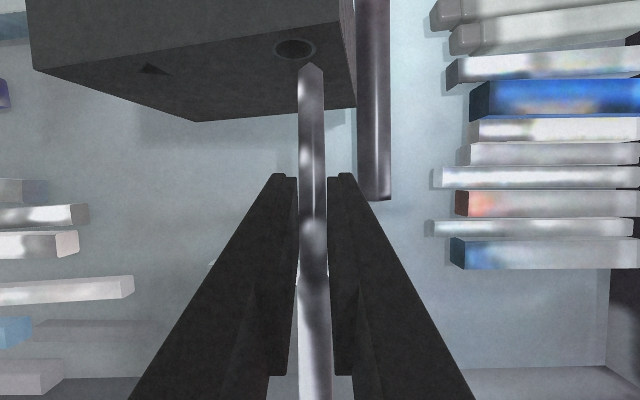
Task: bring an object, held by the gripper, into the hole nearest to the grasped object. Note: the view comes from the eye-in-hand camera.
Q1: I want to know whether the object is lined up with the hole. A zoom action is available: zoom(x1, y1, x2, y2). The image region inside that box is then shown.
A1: zoom(230, 0, 370, 140)
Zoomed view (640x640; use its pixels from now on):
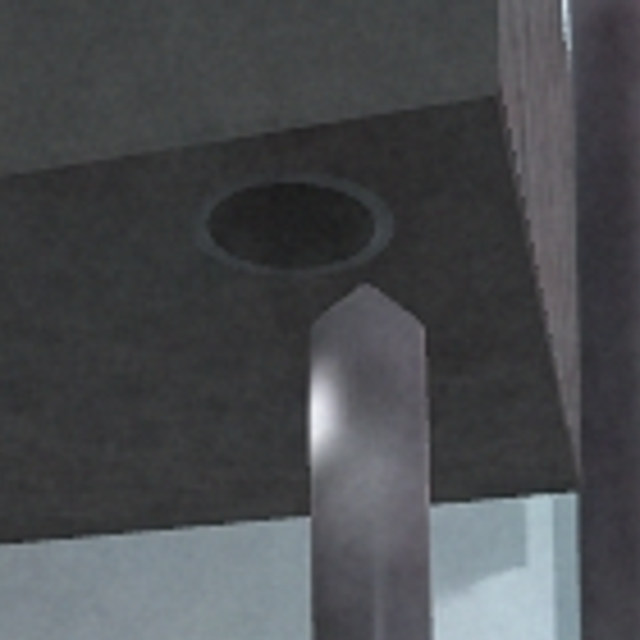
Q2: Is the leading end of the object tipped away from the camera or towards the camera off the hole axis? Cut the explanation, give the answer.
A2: away
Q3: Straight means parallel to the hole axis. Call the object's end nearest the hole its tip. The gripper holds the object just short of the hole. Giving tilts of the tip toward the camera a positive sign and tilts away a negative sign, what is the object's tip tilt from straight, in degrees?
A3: -7°
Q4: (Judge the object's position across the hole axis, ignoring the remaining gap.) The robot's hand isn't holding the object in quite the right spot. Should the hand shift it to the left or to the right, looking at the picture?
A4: It should shift it to the left.
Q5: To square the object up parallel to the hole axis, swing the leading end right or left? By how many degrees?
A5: left, 1°
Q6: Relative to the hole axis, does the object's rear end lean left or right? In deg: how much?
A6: left, 1°
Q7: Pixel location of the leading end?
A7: [366, 288]
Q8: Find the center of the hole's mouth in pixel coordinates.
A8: [292, 228]
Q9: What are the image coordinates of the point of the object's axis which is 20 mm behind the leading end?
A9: [371, 574]
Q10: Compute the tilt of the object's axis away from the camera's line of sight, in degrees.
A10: 58°
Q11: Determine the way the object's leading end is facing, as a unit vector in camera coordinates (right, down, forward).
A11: [-0.02, -1.00, 0.05]
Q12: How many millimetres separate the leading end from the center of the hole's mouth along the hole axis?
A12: 3.8 mm
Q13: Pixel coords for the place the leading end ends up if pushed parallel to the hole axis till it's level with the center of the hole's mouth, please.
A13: [364, 231]
